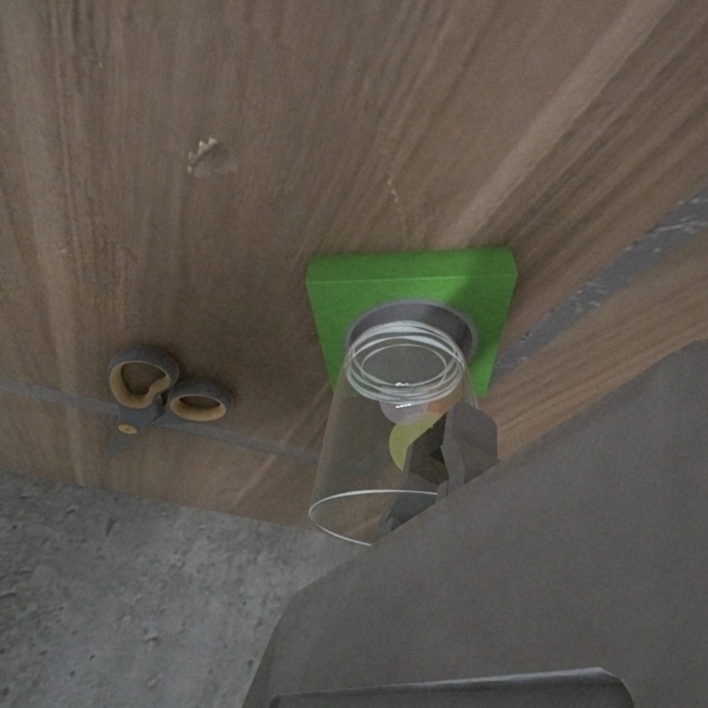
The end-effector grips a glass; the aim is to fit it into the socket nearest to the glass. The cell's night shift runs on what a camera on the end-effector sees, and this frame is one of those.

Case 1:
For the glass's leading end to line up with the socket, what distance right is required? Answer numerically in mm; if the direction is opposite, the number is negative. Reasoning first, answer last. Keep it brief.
Leading end at (403,353), socket at (409,347)
Gap along the axis ≈ 1.7 mm
Pushed straight in, it lands at (403,351)
Its miss has a component of 6.5 px left
Scale that way ≈ 1.86 px/mm
Offset = 6.5 / 1.86 = 3.5 mm
Answer: +3.5
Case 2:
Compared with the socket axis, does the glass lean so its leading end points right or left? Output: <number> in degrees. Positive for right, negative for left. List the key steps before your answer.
Leading end at (403,353)
50 mm back along its center line: (403,437)
If it were straight, that would be at (405,437)
The difference has a component of 2.1 px left
At about 2.16 px/mm, that's 2.1 / 2.16 = 1.0 mm
Its tail end leans asin(1.0 / 50) = 1° that way, so its leading end points right
Answer: +1
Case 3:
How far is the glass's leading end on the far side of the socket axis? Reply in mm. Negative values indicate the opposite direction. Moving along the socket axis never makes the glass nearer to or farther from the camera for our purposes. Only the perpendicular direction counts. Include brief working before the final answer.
Leading end at (403,353), socket at (409,347)
Gap along the axis ≈ 1.7 mm
Pushed straight in, it lands at (403,351)
Its miss has a component of 4.0 px away from the camera
Scale that way ≈ 1.18 px/mm
Offset = 4.0 / 1.18 = 3.4 mm
Answer: +3.4
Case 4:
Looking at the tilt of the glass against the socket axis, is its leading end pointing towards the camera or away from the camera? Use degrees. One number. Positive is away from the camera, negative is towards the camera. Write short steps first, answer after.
If it were straight, the glass would be seen about 51° from end-on
It's seen about 51° from end-on
Its tail end leans 51 - 51 = 0°
Answer: 0
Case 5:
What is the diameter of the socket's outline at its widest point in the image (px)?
123 px
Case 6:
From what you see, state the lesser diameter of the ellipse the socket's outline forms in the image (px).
79 px
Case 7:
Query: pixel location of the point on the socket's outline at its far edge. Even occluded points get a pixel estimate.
(410,382)
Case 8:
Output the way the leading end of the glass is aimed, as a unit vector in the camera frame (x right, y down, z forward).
[0.08, -0.78, 0.62]
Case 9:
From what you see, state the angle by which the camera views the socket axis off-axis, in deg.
50°
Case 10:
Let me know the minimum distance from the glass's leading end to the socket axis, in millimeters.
4.9 mm
